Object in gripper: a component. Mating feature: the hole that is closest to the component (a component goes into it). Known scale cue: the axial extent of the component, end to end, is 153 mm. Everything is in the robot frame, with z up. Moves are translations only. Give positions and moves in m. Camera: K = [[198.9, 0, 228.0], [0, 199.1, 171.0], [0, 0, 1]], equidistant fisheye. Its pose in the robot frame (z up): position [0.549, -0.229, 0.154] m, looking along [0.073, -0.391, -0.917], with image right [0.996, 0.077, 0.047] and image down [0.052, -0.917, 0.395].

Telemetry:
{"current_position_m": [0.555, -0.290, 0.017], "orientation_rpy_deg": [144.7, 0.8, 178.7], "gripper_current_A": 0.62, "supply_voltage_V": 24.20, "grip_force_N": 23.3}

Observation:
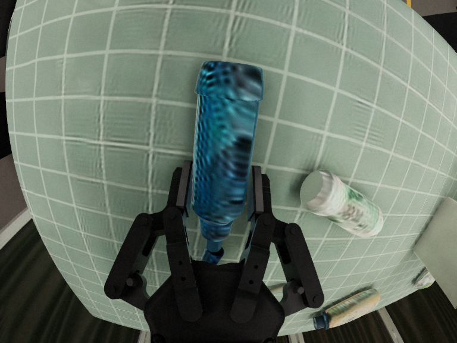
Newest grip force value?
23.3 N
